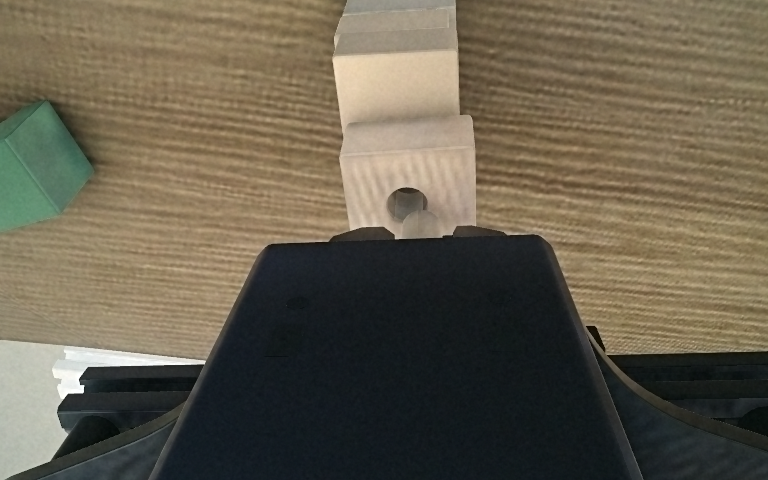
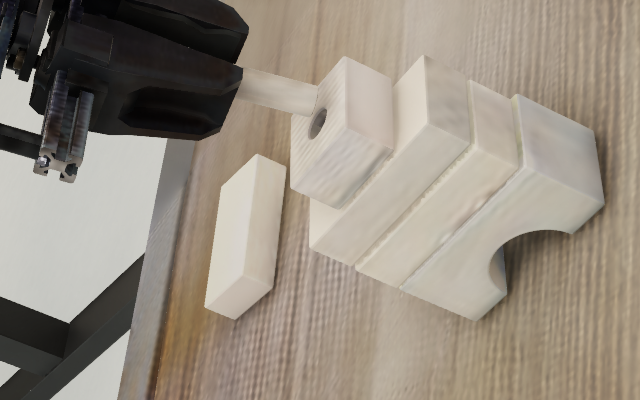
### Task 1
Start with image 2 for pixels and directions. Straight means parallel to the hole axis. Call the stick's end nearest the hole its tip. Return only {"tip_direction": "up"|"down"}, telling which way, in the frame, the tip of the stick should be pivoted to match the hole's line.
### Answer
{"tip_direction": "down"}

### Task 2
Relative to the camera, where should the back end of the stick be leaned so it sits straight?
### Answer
Toward the camera

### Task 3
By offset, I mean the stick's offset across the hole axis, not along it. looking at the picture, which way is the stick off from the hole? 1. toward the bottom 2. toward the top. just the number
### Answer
2

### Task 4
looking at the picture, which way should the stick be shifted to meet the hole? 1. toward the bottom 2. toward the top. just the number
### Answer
1
